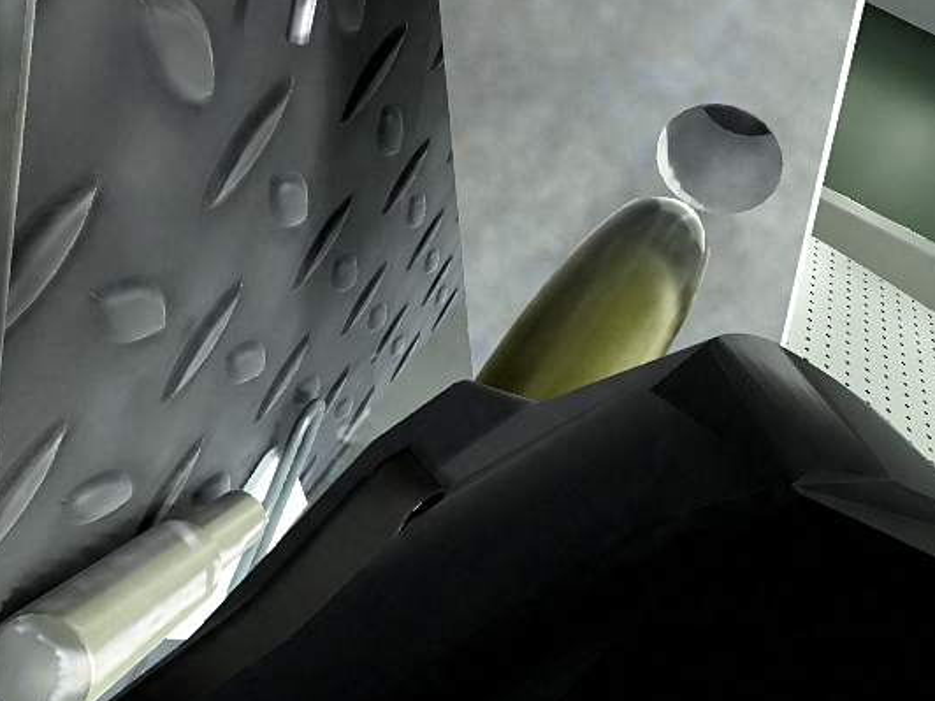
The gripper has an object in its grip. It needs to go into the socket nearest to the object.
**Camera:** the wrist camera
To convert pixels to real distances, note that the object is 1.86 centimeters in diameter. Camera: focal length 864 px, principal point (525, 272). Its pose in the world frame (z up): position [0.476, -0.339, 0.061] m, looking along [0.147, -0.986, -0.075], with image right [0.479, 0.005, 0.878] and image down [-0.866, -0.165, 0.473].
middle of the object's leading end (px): (671, 224)
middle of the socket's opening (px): (718, 161)
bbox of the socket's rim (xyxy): [656, 103, 783, 214]
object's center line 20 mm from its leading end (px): (613, 308)
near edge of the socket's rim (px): (742, 109)
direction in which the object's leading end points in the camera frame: [0.50, -0.60, 0.62]
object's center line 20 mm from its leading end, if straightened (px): (633, 307)
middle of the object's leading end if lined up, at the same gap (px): (699, 204)
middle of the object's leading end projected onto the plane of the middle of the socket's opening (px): (692, 181)

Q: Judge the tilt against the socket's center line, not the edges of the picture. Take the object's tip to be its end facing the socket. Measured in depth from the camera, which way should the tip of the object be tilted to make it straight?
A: Away from the camera

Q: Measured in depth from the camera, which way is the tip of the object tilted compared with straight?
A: Toward the camera

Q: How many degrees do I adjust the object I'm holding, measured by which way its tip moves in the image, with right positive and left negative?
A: -7.0°

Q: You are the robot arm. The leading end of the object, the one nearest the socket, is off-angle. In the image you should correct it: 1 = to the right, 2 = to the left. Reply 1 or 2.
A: 2

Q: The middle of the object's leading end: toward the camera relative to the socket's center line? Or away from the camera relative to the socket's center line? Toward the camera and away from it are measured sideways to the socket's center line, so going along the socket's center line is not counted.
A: away

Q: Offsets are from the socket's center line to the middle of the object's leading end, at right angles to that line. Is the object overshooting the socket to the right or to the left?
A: left

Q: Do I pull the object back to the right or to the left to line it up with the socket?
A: right

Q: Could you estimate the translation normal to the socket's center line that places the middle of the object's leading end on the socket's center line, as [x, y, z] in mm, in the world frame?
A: [3.4, 4.4, 1.9]

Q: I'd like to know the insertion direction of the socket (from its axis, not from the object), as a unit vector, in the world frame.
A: [0.80, -0.61, 0.00]
